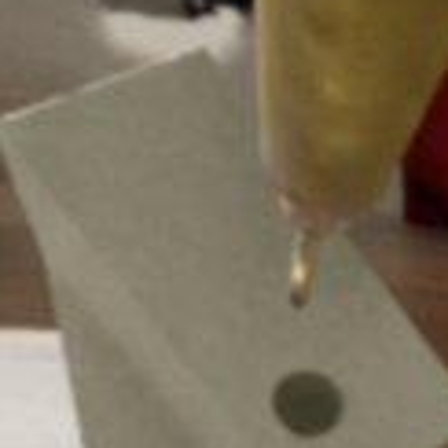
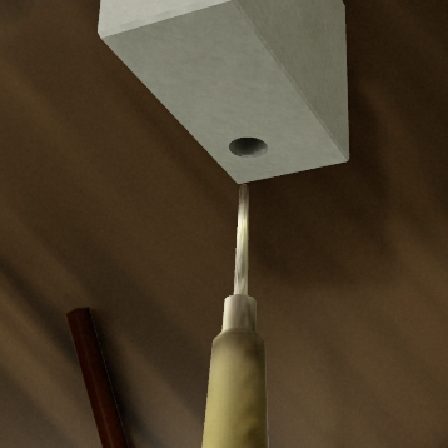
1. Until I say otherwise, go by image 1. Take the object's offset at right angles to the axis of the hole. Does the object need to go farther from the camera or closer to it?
Closer to the camera, by 5 mm.
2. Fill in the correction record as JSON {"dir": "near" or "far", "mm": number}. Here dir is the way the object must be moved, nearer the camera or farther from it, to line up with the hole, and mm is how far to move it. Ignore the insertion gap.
{"dir": "near", "mm": 5}
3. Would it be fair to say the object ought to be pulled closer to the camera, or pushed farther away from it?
pulled
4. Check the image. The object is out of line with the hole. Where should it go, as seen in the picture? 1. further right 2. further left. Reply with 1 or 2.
1
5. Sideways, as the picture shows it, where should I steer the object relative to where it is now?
Further right
